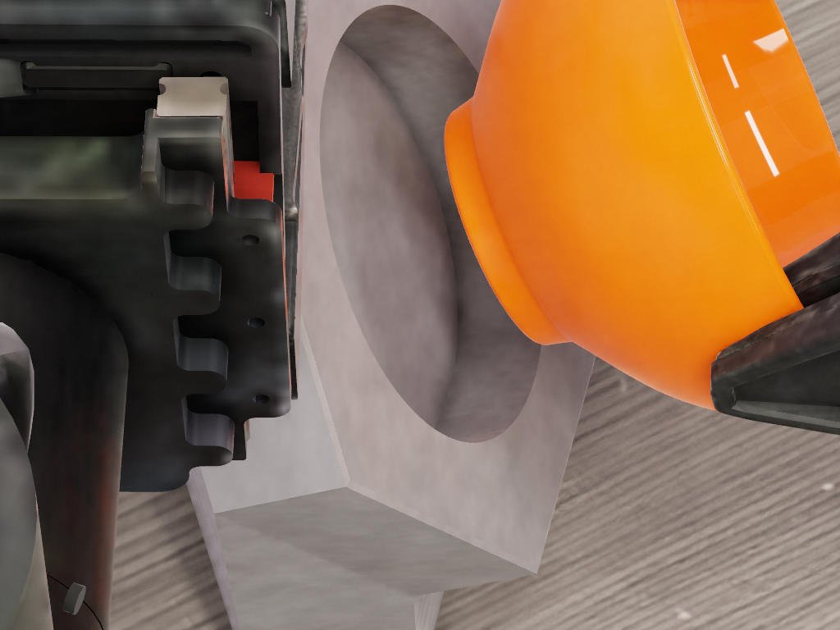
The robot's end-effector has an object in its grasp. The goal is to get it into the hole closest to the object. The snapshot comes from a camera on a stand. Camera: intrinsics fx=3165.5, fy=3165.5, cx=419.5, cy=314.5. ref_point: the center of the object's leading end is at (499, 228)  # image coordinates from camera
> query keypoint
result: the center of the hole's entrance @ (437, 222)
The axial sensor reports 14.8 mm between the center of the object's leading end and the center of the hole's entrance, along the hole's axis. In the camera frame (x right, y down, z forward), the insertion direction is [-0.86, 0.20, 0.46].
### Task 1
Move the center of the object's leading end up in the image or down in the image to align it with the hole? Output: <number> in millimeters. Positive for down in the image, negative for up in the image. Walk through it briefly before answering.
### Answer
Leading end at (499, 228), hole at (437, 222)
Gap along the axis ≈ 14.8 mm
Pushed straight in, it lands at (431, 244)
Its miss has a component of 20.1 px down in the image
Scale that way ≈ 5.19 px/mm
Offset = 20.1 / 5.19 = 3.9 mm
=> -3.9
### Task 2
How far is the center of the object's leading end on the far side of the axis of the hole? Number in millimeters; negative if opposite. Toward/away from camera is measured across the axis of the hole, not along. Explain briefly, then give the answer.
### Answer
Leading end at (499, 228), hole at (437, 222)
Gap along the axis ≈ 14.8 mm
Pushed straight in, it lands at (431, 244)
Its miss has a component of 10.9 px toward the camera
Scale that way ≈ 2.35 px/mm
Offset = 10.9 / 2.35 = 4.6 mm
=> -4.6
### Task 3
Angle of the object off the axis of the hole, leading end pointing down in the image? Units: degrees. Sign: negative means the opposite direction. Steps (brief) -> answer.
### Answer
Leading end at (499, 228)
50 mm back along its center line: (741, 130)
If it were straight, that would be at (739, 170)
The difference has a component of 38.4 px up in the image
At about 5.44 px/mm, that's 38.4 / 5.44 = 7.1 mm
Its tail end leans asin(7.1 / 50) = 8° that way, so its leading end points down in the image
=> 8
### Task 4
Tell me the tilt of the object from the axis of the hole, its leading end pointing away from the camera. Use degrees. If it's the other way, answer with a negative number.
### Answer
-11
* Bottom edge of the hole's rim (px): (490, 439)
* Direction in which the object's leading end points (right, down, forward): [-0.89, 0.35, 0.29]
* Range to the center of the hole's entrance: 61.2 cm
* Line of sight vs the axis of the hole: 63°
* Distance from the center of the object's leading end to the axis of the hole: 6.1 mm
